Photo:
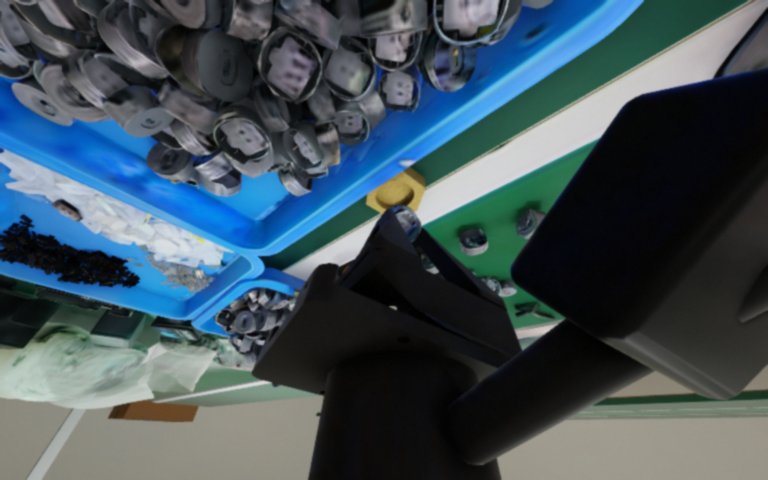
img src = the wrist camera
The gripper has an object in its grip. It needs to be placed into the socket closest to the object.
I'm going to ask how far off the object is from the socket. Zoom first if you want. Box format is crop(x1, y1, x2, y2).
crop(320, 130, 450, 260)
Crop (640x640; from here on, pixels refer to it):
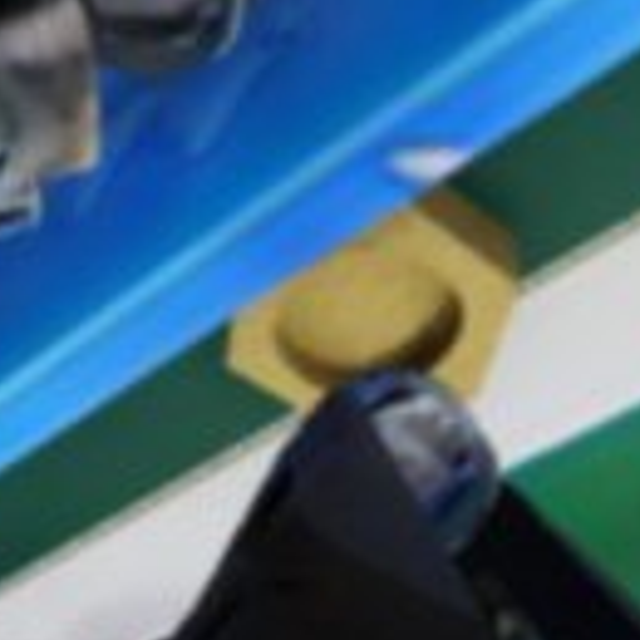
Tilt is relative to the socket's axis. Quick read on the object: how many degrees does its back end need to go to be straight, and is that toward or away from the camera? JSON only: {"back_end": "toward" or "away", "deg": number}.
{"back_end": "away", "deg": 21}
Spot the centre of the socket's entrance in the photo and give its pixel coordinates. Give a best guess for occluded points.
(367, 328)
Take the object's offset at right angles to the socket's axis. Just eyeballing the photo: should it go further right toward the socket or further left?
It should go further left.
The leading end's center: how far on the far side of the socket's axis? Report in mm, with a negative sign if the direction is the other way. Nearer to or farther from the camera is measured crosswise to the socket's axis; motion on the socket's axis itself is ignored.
-9
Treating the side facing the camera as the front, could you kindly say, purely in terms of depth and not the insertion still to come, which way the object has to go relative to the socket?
Toward the back
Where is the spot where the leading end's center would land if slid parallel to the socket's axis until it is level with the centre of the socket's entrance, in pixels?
(381, 286)
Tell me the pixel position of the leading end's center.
(385, 458)
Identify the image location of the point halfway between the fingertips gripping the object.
(400, 468)
